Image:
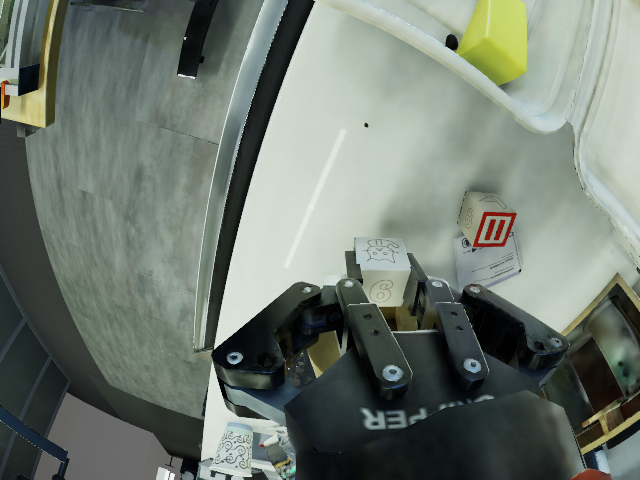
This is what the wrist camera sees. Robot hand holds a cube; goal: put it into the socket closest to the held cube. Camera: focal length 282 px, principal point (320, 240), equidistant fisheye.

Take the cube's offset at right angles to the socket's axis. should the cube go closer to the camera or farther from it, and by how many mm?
closer to the camera, 10 mm
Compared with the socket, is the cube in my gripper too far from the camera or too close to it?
It's too far from the camera.
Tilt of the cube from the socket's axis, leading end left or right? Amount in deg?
8° left
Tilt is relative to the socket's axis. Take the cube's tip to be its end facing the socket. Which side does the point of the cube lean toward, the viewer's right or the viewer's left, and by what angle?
The viewer's left, 8°
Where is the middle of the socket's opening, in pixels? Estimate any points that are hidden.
(375, 324)
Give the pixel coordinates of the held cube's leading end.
(375, 289)
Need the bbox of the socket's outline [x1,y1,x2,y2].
[349, 302, 405, 347]
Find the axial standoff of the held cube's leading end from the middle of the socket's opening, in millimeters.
24
